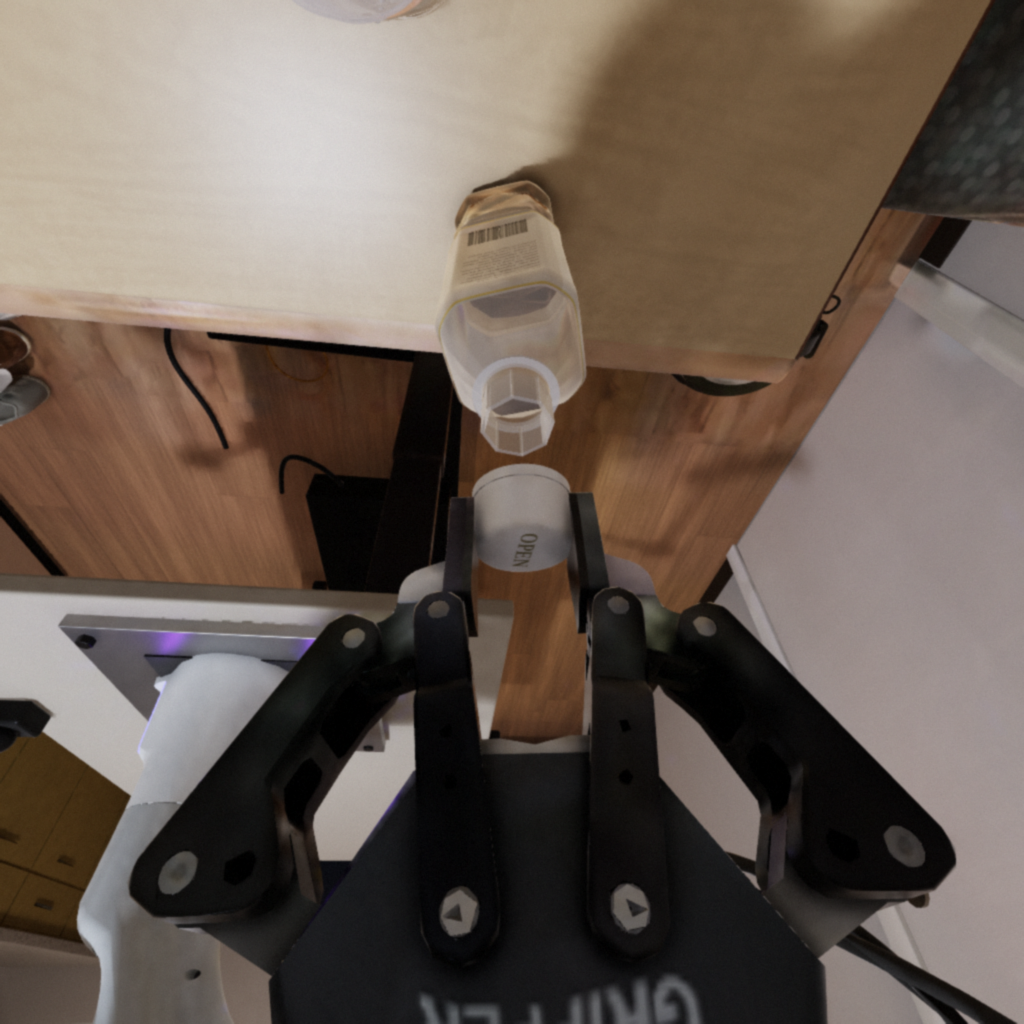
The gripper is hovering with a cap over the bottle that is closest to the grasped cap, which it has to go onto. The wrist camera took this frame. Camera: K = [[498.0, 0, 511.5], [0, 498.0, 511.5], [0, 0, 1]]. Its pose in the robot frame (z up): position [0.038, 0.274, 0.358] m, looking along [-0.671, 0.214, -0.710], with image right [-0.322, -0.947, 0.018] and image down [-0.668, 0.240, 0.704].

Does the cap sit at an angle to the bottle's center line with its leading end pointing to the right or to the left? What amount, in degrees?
0 degrees
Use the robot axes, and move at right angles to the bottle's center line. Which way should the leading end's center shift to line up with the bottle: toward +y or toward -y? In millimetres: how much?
-y, 1.6 mm
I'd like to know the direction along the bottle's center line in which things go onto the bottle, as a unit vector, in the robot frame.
[0.00, 0.00, -1.00]
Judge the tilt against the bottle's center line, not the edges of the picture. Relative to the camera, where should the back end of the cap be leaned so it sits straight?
Toward the camera
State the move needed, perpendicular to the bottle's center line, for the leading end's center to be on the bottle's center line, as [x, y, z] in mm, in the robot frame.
[6.8, -1.6, 0.0]
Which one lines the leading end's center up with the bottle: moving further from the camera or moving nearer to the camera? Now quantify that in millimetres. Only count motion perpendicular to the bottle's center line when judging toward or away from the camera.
nearer, 7.0 mm
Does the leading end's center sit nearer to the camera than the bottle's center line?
no
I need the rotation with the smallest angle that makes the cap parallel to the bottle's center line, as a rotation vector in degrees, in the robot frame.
[3, 11, 0]
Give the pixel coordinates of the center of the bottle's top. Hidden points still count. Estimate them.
(517, 427)
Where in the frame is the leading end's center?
(521, 493)
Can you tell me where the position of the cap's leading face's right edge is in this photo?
(570, 491)
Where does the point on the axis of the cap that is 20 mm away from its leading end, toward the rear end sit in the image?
(524, 548)
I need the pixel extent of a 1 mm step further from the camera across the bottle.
2.4
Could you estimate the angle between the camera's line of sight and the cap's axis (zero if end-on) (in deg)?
54 degrees
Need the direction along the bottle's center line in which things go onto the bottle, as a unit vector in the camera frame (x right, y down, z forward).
[-0.02, -0.70, 0.71]
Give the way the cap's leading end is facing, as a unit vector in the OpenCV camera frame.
[-0.03, -0.83, 0.56]
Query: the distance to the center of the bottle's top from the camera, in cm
17.5 cm
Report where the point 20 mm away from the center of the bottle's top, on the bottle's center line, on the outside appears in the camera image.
(518, 464)
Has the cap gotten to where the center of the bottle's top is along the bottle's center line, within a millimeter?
no
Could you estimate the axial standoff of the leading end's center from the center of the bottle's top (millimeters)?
26.4 mm
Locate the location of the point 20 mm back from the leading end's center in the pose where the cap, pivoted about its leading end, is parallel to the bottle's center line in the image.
(523, 540)
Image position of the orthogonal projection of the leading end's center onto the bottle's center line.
(519, 477)
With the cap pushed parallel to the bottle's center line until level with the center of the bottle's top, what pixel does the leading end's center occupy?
(518, 443)
